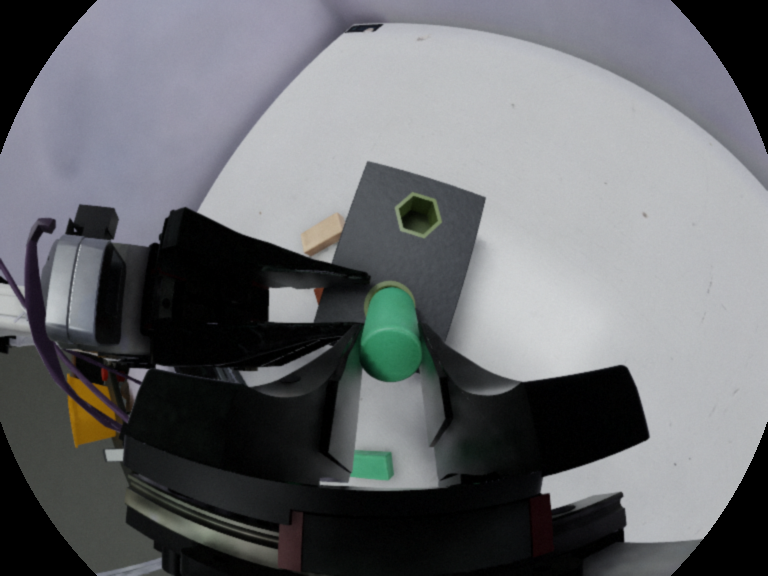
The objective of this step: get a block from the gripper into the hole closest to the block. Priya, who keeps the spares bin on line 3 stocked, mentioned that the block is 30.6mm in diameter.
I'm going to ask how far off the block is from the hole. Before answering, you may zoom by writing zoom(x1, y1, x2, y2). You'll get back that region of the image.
zoom(310, 250, 450, 390)
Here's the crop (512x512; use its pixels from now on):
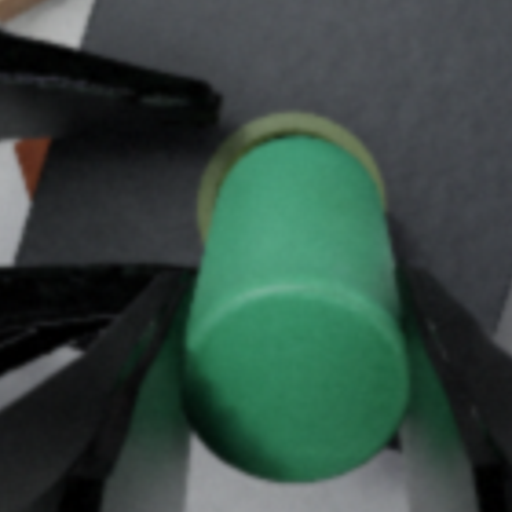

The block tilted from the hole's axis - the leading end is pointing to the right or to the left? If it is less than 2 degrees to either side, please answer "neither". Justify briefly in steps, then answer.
Leading end at (298, 215)
50 mm back along its center line: (296, 346)
If it were straight, that would be at (297, 236)
The difference has a component of 0.7 px to the left
At about 7.5 px/mm, that's 0.7 / 7.5 = 0.1 mm
Its back end leans asin(0.1 / 50) = 0° that way
Answer: neither

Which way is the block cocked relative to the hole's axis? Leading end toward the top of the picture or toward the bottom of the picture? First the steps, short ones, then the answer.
Leading end at (298, 215)
50 mm back along its center line: (296, 346)
If it were straight, that would be at (297, 236)
The difference has a component of 112.7 px toward the bottom of the picture
At about 7.41 px/mm, that's 112.7 / 7.41 = 15.2 mm
Its back end leans asin(15.2 / 50) = 18° that way, so its leading end points toward the top of the picture
Answer: up

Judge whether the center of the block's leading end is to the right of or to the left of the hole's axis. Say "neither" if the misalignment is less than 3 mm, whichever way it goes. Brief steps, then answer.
Leading end at (298, 215), hole at (291, 208)
Gap along the axis ≈ 18.8 mm
Pushed straight in, it lands at (299, 209)
Its miss has a component of 7.6 px to the right
Scale that way ≈ 5.03 px/mm
Offset = 7.6 / 5.03 = 1.5 mm
Answer: neither

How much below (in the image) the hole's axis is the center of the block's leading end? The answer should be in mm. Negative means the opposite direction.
0.3
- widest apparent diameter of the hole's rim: 158 px
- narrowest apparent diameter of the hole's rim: 154 px
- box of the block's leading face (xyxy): [216, 134, 381, 290]
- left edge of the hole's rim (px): (212, 208)
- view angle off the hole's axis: 3 degrees
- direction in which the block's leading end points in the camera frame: [0.03, -0.29, 0.96]
